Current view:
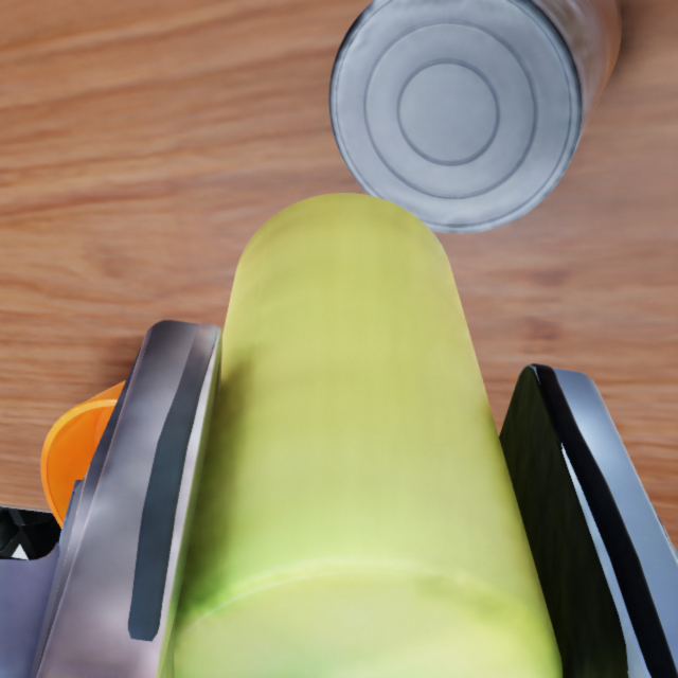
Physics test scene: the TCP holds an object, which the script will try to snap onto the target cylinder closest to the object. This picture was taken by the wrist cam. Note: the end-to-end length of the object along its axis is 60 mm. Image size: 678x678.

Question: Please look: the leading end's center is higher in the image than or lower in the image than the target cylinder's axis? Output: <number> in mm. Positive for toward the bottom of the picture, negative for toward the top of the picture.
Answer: 13

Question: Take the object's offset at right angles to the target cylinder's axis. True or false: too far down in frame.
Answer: True

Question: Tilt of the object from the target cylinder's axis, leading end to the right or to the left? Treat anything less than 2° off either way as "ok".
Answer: Left

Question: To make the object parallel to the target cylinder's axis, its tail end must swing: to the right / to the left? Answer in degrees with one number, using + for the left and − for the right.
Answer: 23

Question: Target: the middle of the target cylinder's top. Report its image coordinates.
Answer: x=447, y=114

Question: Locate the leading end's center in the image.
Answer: x=343, y=293

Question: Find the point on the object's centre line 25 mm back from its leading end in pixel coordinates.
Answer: x=347, y=405

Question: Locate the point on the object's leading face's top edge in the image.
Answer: x=344, y=190

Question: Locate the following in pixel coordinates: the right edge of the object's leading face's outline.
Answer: x=452, y=292

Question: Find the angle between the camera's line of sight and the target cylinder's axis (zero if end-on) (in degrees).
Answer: 22

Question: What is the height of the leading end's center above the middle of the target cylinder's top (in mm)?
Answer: 41

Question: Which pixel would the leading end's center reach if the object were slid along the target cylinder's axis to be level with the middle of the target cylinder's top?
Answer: x=430, y=187

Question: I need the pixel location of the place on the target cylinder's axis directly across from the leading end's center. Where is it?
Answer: x=359, y=205
